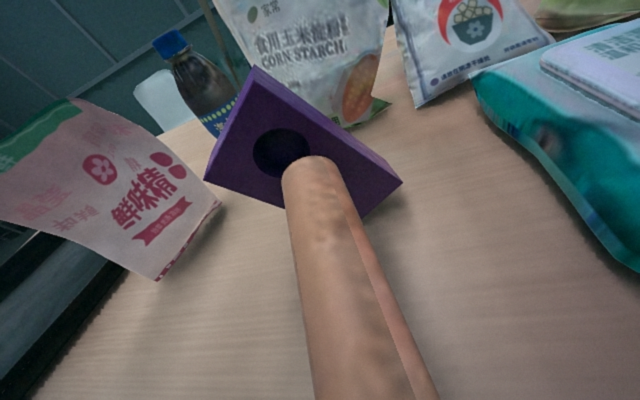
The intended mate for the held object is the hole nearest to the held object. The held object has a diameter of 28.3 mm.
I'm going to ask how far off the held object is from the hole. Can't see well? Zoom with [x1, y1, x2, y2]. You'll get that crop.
[140, 30, 510, 400]
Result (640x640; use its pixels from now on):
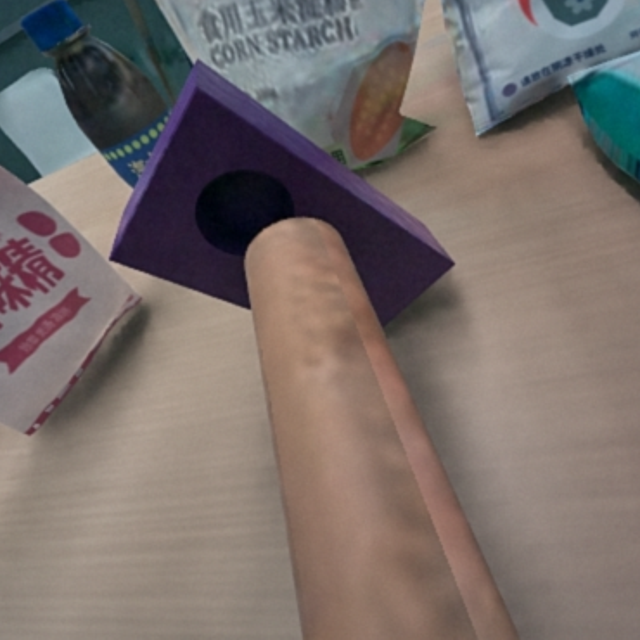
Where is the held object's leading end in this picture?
(294, 257)
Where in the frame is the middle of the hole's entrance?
(246, 216)
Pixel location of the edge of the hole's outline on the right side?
(294, 206)
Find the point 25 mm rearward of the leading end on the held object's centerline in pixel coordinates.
(315, 327)
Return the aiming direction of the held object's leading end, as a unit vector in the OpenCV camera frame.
[-0.23, -0.73, 0.64]
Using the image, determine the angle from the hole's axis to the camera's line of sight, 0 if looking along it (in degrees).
31
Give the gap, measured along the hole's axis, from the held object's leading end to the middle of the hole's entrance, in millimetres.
17.8
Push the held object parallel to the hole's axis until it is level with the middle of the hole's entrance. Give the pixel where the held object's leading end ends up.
(284, 222)
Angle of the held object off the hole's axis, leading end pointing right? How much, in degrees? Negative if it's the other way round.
-1
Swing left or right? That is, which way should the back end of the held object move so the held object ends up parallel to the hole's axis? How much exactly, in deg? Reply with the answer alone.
1° left
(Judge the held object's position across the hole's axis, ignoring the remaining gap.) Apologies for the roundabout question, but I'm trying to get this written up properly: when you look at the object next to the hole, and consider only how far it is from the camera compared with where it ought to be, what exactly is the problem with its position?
It's too far from the camera
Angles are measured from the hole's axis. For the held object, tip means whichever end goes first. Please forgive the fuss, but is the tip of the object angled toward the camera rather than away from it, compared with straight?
Yes
